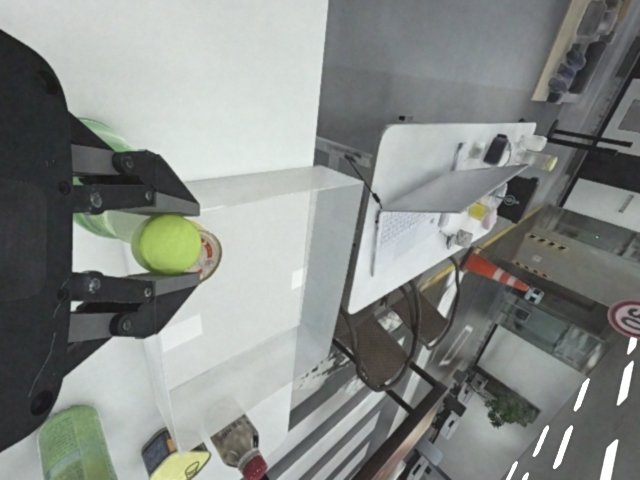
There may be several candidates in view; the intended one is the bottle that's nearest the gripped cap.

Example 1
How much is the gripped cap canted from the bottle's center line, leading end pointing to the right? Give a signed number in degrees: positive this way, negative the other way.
-10
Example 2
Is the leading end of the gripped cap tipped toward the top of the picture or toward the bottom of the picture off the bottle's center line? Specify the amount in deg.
24 deg down
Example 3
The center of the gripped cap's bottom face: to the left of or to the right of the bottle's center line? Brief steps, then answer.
Leading end at (163, 244), bottle at (139, 223)
Gap along the axis ≈ 26.8 mm
Pushed straight on, it lands at (146, 223)
Its miss has a component of 6.7 px to the right
Scale that way ≈ 2.0 px/mm
Offset = 6.7 / 2.0 = 3.4 mm
Answer: Right
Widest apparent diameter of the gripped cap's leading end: 63 px
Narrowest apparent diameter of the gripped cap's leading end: 59 px
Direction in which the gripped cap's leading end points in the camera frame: [-0.74, 0.01, 0.68]
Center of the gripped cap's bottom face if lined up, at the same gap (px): (156, 244)
